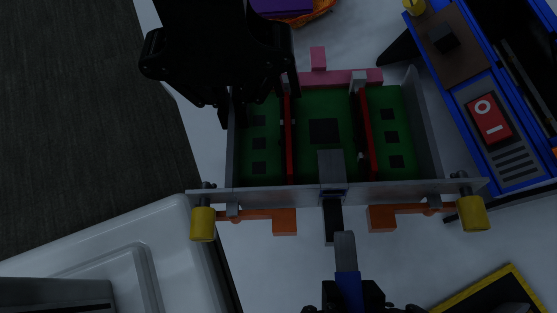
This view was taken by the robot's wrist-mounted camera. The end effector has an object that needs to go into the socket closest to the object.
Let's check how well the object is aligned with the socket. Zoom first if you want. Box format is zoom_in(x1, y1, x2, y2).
zoom_in(250, 113, 450, 313)
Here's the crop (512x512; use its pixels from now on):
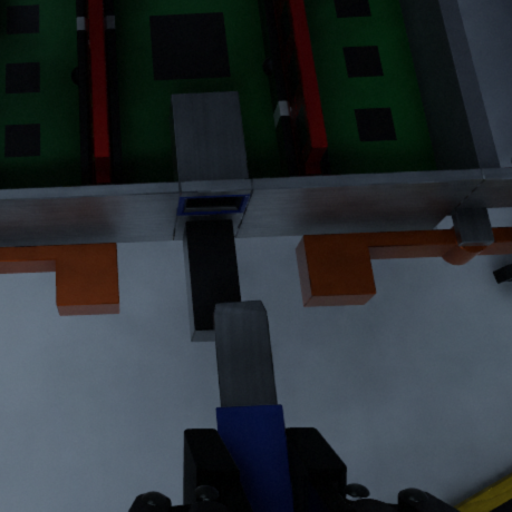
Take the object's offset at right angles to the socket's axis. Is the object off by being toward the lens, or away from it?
Toward the lens, 1.9 mm.
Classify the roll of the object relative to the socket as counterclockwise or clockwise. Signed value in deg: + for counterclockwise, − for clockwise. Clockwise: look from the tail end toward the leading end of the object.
10
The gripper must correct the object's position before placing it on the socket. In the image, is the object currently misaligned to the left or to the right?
To the right
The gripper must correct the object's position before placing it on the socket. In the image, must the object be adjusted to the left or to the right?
To the left
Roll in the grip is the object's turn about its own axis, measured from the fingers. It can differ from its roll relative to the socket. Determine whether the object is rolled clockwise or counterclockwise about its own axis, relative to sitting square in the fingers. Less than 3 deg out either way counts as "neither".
counterclockwise
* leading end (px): (239, 304)
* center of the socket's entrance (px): (213, 205)
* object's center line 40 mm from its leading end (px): (258, 494)
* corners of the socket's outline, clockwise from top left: (187, 199), (242, 197), (237, 211), (185, 213)
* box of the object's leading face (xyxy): [214, 298, 264, 310]
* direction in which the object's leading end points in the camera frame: [-0.01, -0.90, 0.45]
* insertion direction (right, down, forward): [-0.02, -0.90, 0.44]
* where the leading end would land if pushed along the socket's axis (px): (228, 201)
